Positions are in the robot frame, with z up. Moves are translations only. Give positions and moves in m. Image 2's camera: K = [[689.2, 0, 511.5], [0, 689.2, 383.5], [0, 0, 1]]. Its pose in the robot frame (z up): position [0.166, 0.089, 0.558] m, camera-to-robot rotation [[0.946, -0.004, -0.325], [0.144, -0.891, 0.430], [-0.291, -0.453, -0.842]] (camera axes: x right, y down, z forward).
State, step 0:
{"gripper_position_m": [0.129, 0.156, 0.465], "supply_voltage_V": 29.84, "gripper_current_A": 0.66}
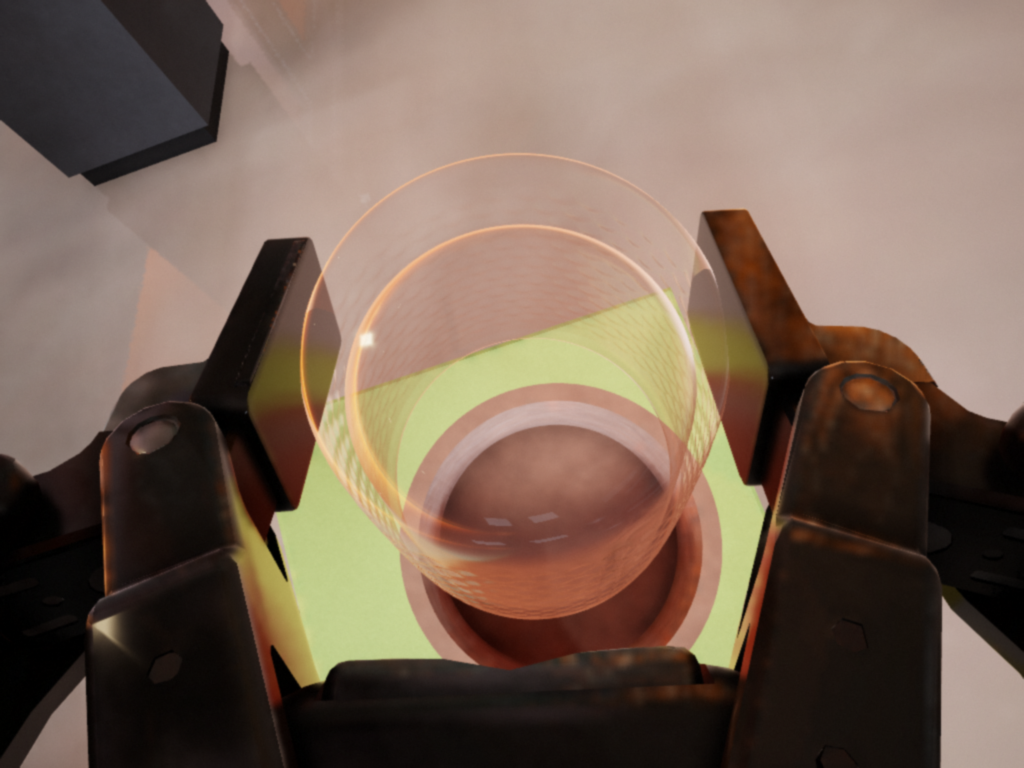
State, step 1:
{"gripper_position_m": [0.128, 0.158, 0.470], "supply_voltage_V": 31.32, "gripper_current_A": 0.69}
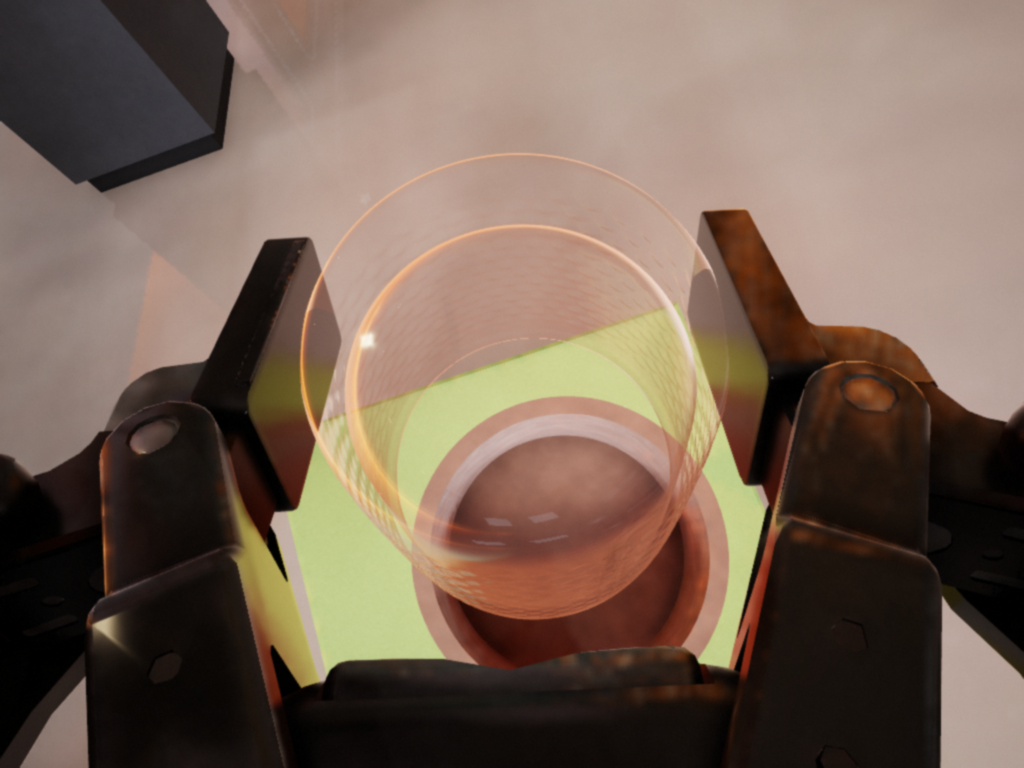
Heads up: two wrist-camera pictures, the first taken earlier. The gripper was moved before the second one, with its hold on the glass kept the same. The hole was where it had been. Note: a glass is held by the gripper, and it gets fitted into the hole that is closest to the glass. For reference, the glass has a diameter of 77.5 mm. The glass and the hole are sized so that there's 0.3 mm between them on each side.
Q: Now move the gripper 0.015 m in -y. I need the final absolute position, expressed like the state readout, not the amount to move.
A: [0.128, 0.143, 0.470]
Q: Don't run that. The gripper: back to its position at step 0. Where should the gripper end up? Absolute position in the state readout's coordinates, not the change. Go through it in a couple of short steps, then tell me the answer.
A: Now at [0.128, 0.158, 0.470]
Move by [0.001, -0.002, -0.005]
x: 0.128 + 0.001 = 0.129
y: 0.158 - 0.002 = 0.156
z: 0.470 - 0.005 = 0.465
Answer: [0.129, 0.156, 0.465]
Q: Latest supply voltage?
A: 31.32 V
